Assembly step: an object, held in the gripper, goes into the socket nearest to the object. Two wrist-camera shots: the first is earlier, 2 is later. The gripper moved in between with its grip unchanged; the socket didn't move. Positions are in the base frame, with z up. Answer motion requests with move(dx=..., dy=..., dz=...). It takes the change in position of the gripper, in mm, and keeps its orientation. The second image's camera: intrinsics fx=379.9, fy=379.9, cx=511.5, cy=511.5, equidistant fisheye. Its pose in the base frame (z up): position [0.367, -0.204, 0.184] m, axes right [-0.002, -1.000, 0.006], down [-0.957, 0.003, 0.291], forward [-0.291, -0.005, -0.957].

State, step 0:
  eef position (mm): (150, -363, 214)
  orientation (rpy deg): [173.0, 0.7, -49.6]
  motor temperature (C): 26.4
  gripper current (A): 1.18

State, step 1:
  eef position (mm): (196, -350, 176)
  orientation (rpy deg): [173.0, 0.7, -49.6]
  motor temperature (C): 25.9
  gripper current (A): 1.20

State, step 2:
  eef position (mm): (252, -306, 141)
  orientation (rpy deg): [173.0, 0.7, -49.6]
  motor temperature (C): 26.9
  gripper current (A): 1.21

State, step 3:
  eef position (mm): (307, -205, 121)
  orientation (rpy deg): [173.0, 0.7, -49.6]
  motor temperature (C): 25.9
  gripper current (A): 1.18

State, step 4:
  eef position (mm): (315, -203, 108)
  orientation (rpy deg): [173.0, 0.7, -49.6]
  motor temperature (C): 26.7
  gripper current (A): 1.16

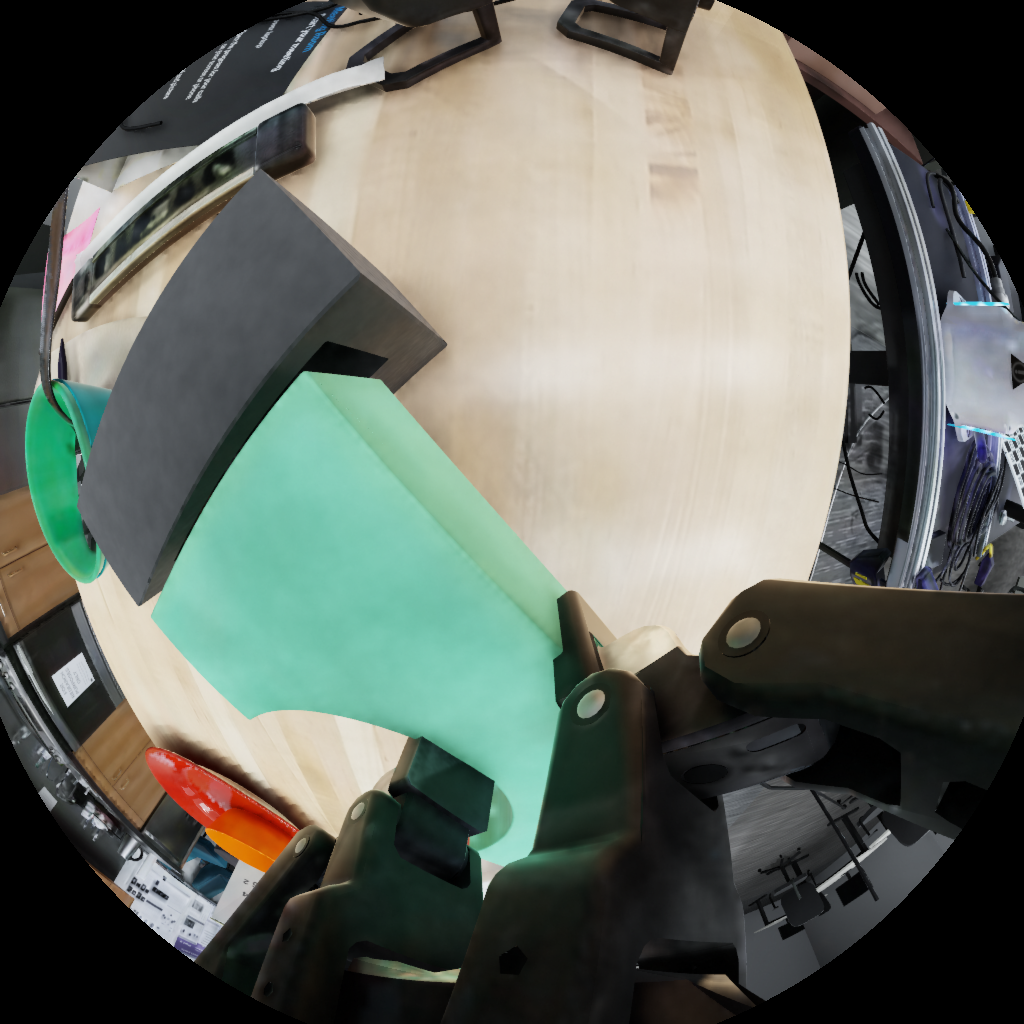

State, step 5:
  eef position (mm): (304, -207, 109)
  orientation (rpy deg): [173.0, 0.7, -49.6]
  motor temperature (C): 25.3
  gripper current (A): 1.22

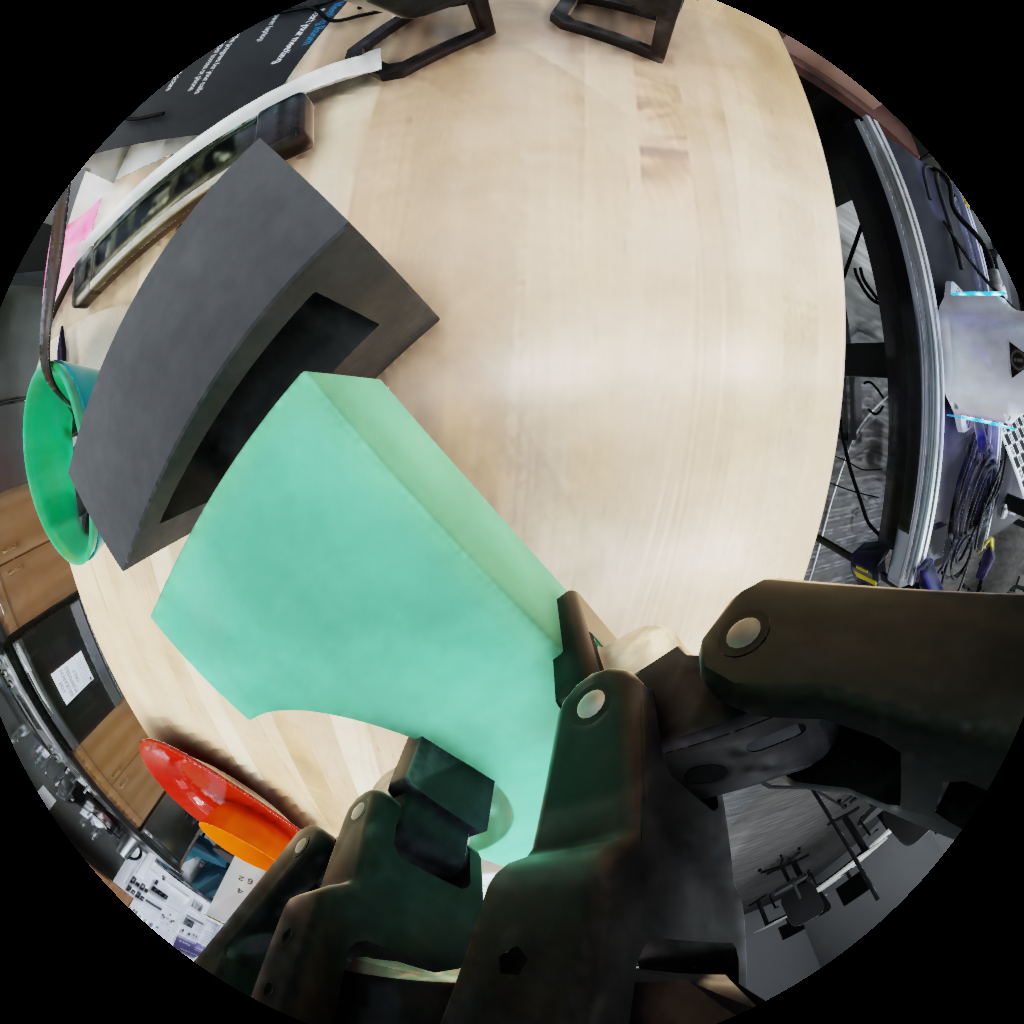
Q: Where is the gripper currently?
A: (304, -207, 109)
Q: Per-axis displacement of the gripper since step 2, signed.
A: (52, 99, -32)
